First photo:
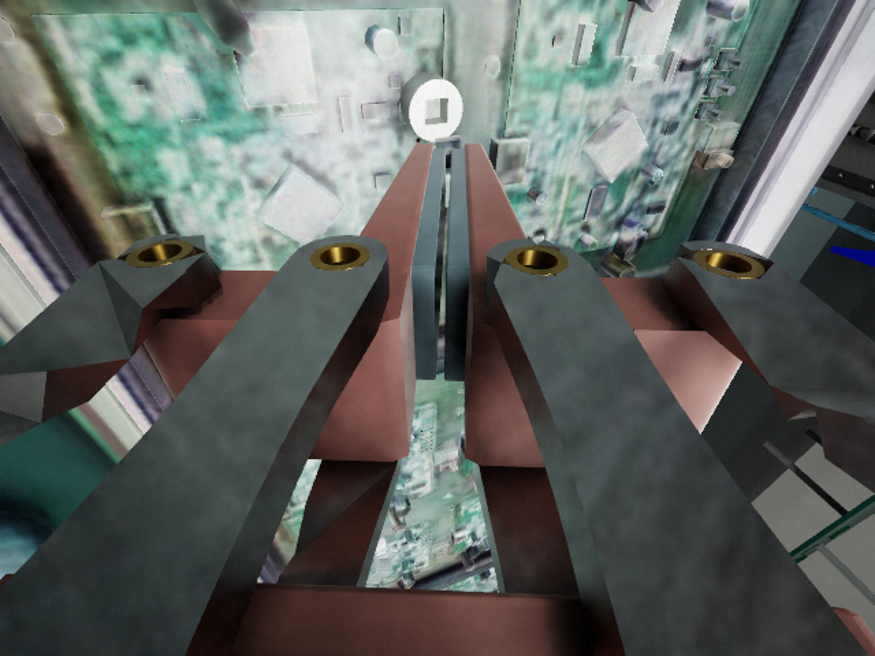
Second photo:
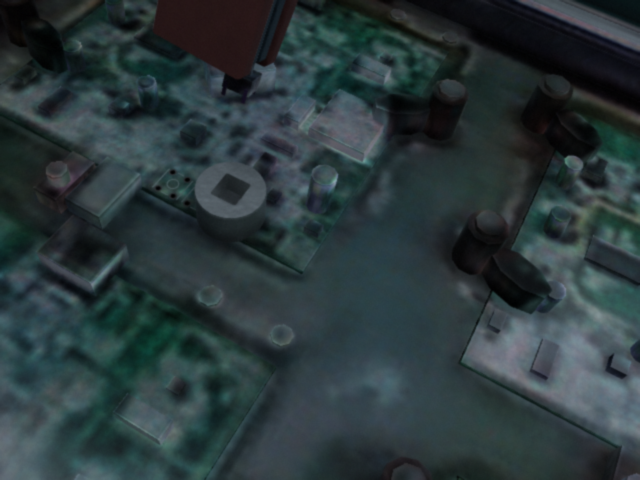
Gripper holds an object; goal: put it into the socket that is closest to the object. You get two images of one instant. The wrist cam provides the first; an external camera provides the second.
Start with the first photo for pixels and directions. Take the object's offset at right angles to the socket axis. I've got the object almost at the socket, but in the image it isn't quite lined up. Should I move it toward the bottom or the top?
top
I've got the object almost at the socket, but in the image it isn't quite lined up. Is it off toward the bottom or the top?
bottom
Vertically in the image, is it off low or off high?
Low
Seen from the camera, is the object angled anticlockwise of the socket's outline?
Yes
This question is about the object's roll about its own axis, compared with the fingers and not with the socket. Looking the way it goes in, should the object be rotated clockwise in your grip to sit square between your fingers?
Yes
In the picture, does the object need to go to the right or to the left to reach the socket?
It needs to go to the right.
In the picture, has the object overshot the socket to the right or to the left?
It has overshot to the left.
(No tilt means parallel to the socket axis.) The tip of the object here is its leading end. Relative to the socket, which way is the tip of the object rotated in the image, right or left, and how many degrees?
Right, 24 degrees
